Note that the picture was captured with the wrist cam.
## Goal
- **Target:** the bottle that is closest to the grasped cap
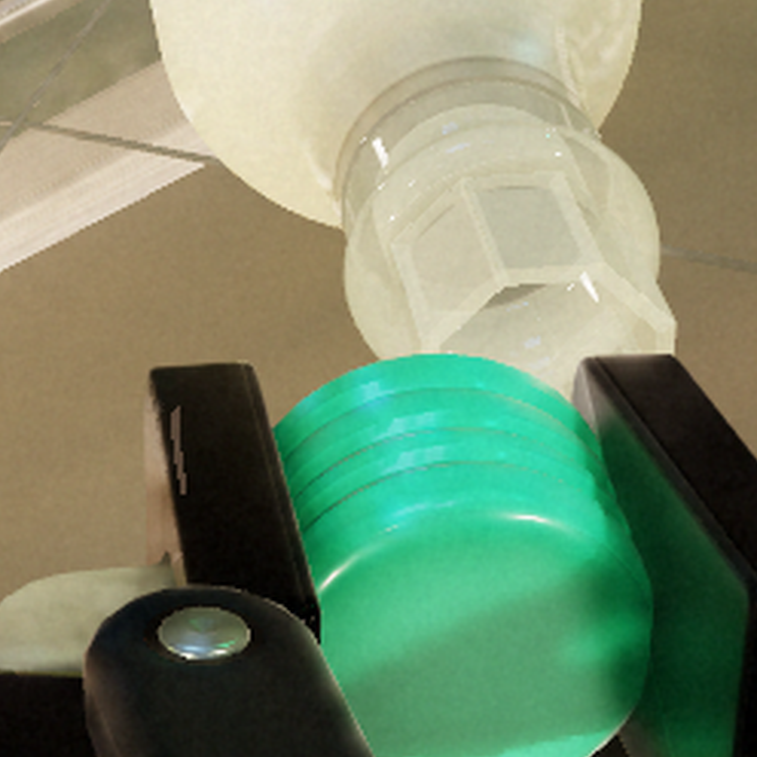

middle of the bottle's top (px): (546, 376)
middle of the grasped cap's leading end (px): (420, 498)
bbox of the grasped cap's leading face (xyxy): [237, 345, 603, 641]
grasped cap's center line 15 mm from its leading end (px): (458, 642)
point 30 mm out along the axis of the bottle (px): (648, 637)
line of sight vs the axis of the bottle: 36 deg
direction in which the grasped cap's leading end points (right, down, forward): [-0.05, -0.48, 0.88]
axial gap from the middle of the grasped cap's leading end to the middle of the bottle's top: 12.7 mm
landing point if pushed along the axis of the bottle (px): (391, 396)
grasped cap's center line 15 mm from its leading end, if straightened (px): (459, 638)
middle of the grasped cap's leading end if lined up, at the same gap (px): (585, 477)
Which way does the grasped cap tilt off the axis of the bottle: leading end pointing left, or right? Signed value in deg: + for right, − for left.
1
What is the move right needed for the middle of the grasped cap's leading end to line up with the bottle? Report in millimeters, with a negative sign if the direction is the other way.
11.3
